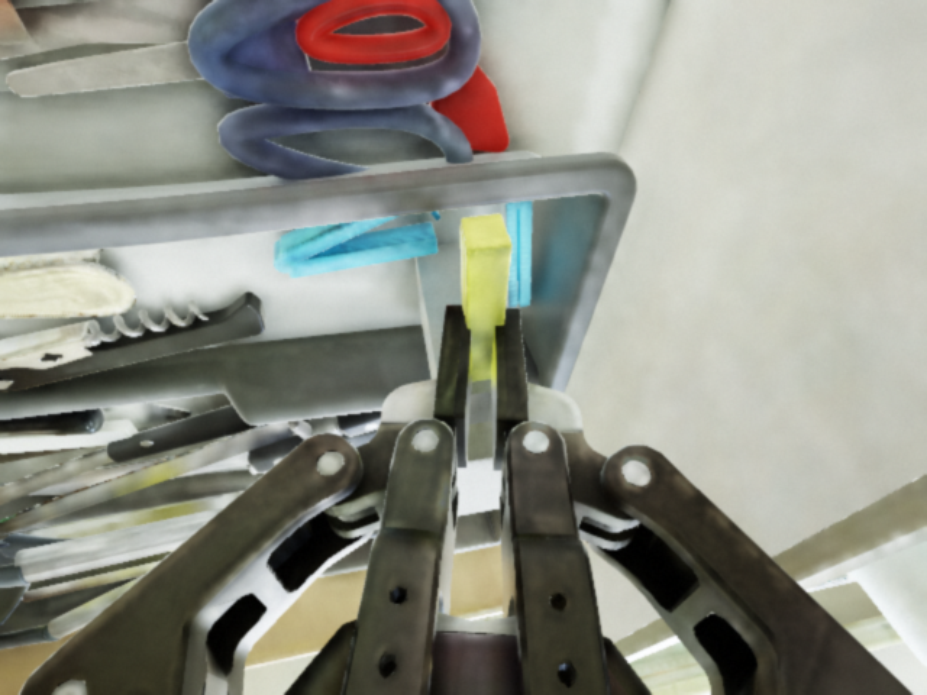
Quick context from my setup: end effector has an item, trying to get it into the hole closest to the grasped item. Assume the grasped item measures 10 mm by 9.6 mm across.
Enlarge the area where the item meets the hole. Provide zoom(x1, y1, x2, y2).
zoom(390, 270, 590, 470)
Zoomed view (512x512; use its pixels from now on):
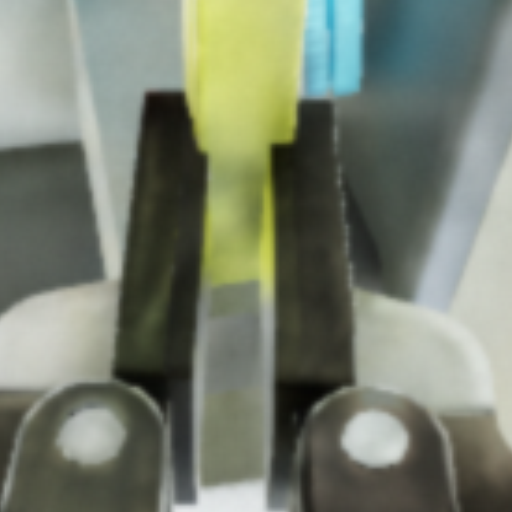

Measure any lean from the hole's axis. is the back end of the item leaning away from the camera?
no

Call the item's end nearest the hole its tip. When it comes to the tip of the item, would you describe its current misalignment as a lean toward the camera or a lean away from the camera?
Away

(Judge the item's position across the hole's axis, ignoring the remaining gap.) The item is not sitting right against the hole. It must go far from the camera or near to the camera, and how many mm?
Near to the camera, by 7.0 mm.

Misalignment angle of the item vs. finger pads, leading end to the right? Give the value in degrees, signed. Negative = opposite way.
0

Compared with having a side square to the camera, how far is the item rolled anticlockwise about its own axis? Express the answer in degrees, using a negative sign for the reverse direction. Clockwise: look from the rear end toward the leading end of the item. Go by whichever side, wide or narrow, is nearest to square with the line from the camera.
12

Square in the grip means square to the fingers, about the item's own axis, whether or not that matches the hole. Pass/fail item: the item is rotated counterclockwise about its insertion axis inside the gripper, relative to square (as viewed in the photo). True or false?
True
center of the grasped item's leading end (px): [233, 252]
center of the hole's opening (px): [226, 353]
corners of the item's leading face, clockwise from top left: [187, 224], [264, 213], [280, 281], [200, 293]
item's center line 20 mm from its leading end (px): [236, 159]
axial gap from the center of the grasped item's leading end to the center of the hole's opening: 11.8 mm
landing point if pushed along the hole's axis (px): [230, 306]
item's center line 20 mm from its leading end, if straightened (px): [239, 143]
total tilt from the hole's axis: 6°
